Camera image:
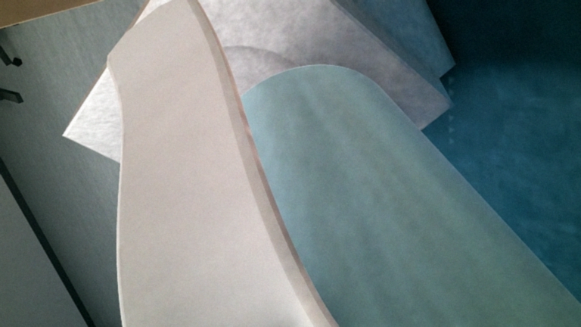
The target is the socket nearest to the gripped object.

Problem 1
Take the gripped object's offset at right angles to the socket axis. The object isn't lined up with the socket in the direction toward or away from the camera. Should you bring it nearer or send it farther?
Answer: Farther
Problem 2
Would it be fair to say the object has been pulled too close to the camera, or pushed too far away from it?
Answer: pulled
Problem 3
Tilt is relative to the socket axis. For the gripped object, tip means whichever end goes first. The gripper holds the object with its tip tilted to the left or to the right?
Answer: The tip is tilted to the left.
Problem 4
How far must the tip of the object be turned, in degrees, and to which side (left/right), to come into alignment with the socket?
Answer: 10 degrees, right
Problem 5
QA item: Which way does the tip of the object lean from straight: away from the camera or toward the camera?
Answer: The tip leans 2° away from the camera.
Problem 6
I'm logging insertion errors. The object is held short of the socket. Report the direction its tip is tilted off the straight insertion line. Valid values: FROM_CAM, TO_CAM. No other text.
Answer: FROM_CAM
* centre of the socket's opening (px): (242, 123)
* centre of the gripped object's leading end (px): (305, 145)
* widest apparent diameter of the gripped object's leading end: 184 px
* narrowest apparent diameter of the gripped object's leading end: 139 px
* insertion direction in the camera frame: [-0.05, -0.68, 0.73]
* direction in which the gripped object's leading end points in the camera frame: [-0.22, -0.64, 0.74]
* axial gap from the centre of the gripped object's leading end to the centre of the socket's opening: 28.9 mm
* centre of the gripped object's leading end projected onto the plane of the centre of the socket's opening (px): (299, 99)
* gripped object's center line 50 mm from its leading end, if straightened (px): (319, 263)
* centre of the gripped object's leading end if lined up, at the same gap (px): (240, 171)
